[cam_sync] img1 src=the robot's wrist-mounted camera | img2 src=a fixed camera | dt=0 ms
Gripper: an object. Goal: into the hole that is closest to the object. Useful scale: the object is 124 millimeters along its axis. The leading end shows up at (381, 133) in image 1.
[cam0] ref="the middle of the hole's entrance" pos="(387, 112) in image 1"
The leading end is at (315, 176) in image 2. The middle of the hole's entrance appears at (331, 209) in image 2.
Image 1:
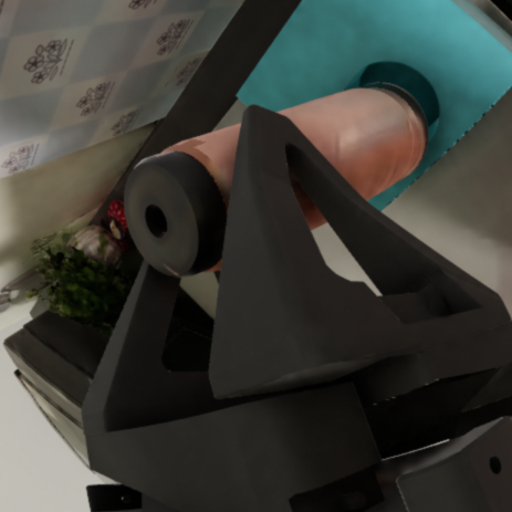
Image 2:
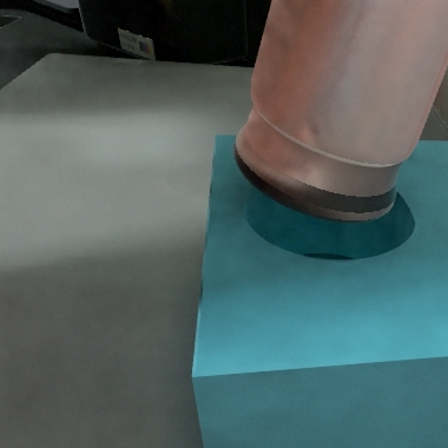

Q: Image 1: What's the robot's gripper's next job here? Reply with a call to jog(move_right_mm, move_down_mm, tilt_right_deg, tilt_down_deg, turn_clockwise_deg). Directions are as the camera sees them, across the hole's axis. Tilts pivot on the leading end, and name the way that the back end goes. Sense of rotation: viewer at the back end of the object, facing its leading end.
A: jog(0.8, -8.0, 11, 10, 0)
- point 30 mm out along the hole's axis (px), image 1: (369, 137)
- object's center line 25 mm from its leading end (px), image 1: (355, 144)
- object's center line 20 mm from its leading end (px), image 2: (337, 109)
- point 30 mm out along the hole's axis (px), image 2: (338, 101)
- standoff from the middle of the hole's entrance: 7 mm
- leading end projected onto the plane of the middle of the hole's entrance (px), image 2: (314, 197)
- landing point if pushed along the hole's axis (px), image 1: (384, 127)
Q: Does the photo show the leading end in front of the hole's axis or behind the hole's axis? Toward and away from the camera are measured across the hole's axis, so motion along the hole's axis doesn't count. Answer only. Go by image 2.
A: behind
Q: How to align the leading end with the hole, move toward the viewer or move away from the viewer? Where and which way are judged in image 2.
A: toward
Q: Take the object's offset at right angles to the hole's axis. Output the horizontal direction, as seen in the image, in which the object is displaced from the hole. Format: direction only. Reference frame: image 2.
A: left
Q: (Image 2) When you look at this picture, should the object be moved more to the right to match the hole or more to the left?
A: right
